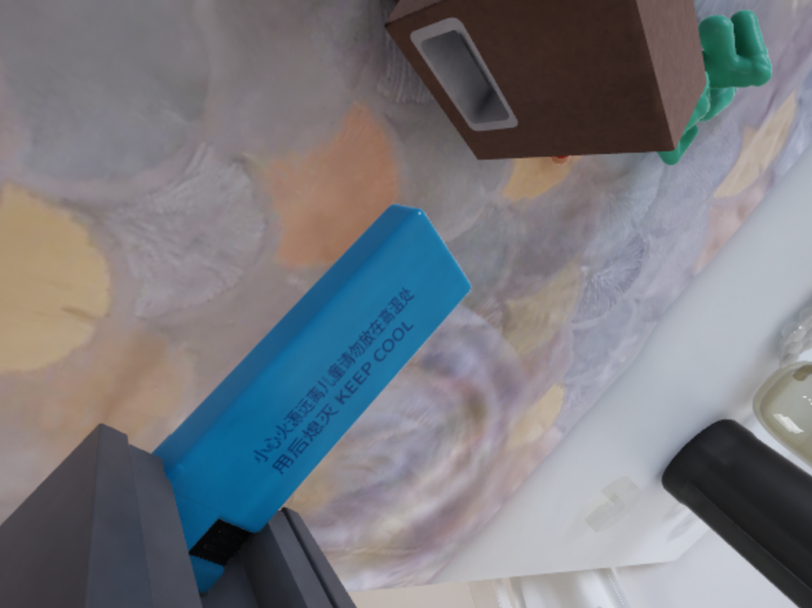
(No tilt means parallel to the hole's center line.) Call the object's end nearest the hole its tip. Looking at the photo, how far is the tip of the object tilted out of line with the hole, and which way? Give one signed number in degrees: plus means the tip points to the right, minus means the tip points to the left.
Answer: 13°

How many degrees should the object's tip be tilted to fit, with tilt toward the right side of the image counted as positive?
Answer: -13°

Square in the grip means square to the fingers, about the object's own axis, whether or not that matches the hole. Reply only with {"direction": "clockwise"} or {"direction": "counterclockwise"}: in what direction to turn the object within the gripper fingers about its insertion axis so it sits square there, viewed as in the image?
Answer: {"direction": "clockwise"}

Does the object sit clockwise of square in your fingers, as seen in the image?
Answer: No

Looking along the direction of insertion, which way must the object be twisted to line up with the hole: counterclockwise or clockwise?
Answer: clockwise

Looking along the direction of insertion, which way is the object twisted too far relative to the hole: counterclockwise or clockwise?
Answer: counterclockwise

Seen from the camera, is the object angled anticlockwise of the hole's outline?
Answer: Yes

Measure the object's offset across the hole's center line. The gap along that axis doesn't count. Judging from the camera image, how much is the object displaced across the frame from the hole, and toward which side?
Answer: 11.4 mm toward the right

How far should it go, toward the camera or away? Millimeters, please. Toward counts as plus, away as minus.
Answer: -5.1 mm

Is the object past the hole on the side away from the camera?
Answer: No

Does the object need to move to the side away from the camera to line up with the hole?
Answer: Yes
